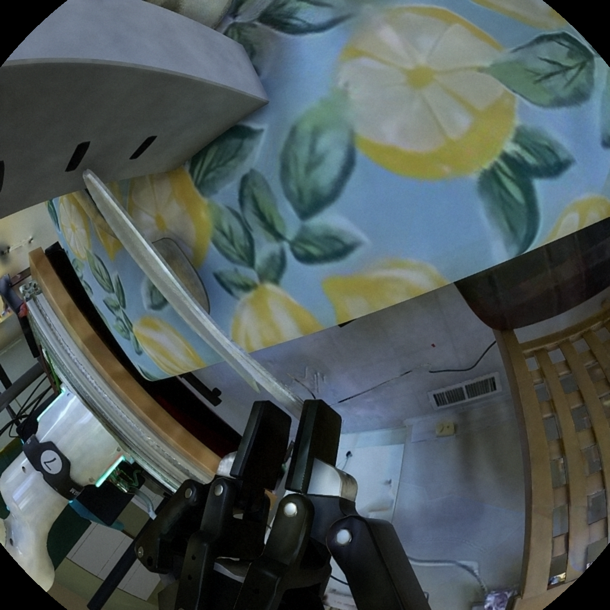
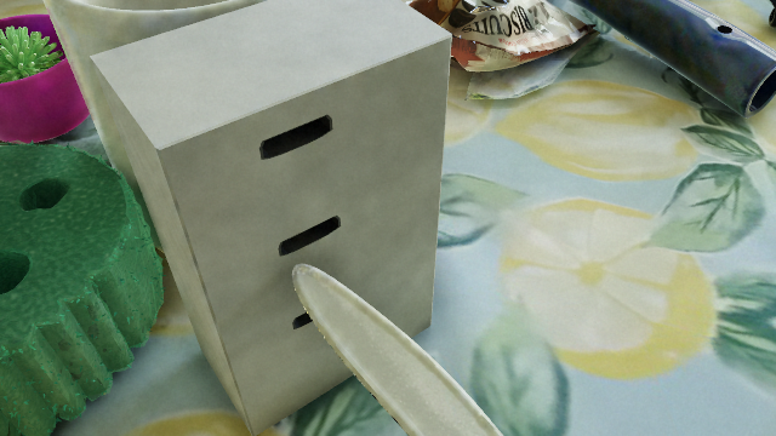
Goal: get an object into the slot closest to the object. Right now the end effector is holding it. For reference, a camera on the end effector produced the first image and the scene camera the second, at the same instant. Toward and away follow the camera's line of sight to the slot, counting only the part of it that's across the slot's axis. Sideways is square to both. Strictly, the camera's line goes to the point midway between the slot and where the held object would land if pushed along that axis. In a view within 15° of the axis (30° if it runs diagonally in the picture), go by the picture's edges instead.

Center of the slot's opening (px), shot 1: (77, 157)
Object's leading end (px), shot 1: (84, 171)
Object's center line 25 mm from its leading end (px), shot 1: (121, 223)
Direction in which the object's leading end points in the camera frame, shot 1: [-0.55, -0.72, -0.43]
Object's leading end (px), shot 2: (295, 266)
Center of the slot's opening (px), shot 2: (310, 236)
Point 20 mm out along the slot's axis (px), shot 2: (358, 292)
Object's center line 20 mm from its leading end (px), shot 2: (353, 328)
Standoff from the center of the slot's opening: 2.6 mm
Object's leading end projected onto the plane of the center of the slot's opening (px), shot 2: (289, 259)
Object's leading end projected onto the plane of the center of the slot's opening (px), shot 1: (82, 165)
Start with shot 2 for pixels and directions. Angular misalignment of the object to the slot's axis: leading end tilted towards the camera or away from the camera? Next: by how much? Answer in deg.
13.3° towards
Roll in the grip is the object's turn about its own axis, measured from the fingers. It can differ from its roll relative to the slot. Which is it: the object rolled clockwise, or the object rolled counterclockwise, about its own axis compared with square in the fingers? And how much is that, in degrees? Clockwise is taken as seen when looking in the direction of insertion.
8.6° counterclockwise
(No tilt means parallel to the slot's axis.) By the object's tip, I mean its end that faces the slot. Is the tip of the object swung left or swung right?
It's swung left.
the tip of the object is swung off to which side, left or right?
left
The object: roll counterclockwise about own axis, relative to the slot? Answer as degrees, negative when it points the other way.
8.4
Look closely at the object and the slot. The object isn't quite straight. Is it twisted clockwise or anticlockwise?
anticlockwise
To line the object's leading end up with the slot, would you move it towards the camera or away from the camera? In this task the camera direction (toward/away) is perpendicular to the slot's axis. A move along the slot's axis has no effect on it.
Towards
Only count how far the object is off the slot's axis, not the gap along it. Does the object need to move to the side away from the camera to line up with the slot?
No
